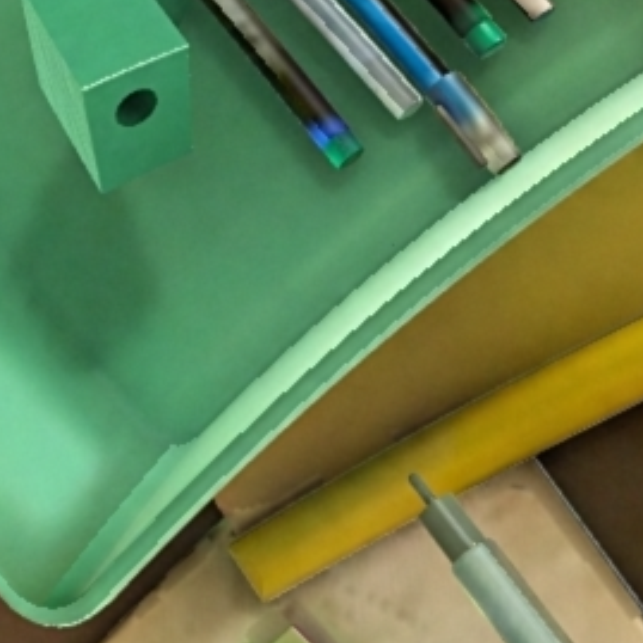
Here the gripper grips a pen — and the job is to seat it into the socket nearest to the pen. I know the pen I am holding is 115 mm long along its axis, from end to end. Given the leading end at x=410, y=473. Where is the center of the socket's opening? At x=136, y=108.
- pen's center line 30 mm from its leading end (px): x=510, y=605
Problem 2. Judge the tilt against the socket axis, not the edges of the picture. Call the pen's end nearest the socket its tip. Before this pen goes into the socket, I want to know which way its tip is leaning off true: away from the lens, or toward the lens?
Away from the lens
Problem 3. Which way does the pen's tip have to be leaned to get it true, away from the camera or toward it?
Toward
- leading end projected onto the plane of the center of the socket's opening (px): x=162, y=117
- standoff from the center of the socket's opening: 101.5 mm
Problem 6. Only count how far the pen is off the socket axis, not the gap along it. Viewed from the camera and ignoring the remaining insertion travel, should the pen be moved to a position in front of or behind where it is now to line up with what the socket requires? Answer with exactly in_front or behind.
in_front
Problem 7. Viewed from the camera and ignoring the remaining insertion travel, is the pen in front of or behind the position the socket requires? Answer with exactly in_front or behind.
behind
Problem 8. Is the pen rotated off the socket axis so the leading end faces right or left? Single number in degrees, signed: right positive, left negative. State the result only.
-1
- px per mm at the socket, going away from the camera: 3.0
